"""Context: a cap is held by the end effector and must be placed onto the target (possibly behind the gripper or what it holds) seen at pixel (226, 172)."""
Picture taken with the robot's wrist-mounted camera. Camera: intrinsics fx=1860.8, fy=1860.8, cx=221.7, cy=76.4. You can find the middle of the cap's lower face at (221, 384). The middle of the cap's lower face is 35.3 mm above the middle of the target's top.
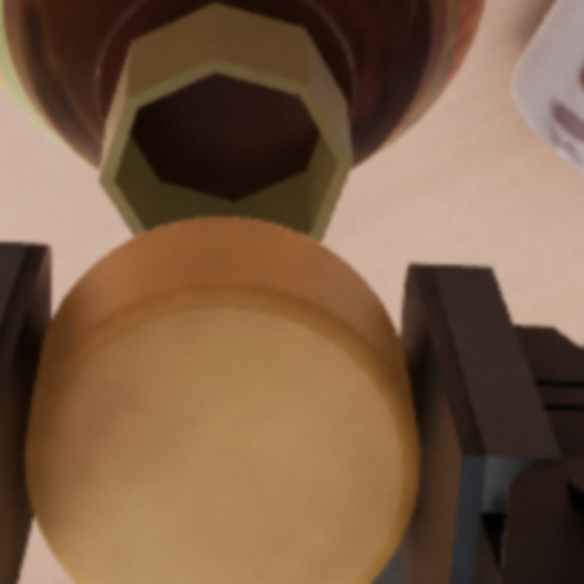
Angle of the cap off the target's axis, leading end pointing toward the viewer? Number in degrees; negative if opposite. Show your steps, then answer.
If it were straight, the cap would be seen about 37° from end-on
It's seen about 25° from end-on
Its back end leans 37 - 25 = 12° toward the viewer, so its leading end points away from the viewer
Answer: -12

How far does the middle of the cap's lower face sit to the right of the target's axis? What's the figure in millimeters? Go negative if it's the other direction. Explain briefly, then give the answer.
Leading end at (221, 384), target at (226, 172)
Gap along the axis ≈ 35.3 mm
Pushed straight on, it lands at (223, 172)
Its miss has a component of 3.2 px to the left
Scale that way ≈ 9.91 px/mm
Offset = 3.2 / 9.91 = 0.3 mm
Answer: -0.3

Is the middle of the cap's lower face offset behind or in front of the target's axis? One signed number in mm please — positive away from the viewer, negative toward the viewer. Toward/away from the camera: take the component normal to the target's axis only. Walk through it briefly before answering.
Leading end at (221, 384), target at (226, 172)
Gap along the axis ≈ 35.3 mm
Pushed straight on, it lands at (223, 172)
Its miss has a component of 0.8 px away from the viewer
Scale that way ≈ 8.57 px/mm
Offset = 0.8 / 8.57 = 0.1 mm
Answer: 0.1

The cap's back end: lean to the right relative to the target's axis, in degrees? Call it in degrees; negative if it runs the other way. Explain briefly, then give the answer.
Leading end at (221, 384)
10 mm back along its center line: (221, 439)
If it were straight, that would be at (221, 461)
The difference has a component of 0.3 px to the left
At about 12.64 px/mm, that's 0.3 / 12.64 = 0.0 mm
Its back end leans asin(0.0 / 10) = 0° that way
Answer: 0

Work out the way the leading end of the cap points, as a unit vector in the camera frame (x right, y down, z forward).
[0.01, -0.27, 0.96]
